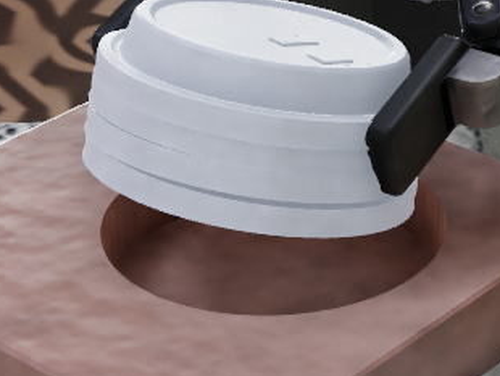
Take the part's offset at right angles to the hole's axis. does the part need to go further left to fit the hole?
no
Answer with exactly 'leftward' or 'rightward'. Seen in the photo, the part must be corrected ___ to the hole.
rightward
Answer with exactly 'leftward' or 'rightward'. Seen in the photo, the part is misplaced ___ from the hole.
leftward
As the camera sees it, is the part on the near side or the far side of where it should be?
the far side
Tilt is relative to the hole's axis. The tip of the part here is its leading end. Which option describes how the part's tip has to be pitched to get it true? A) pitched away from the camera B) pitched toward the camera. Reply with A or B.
A
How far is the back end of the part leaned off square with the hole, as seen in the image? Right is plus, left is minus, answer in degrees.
11.1°
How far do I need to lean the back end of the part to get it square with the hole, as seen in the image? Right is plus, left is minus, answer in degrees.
-11.1°
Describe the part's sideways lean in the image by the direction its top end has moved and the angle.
Right, 11.1°
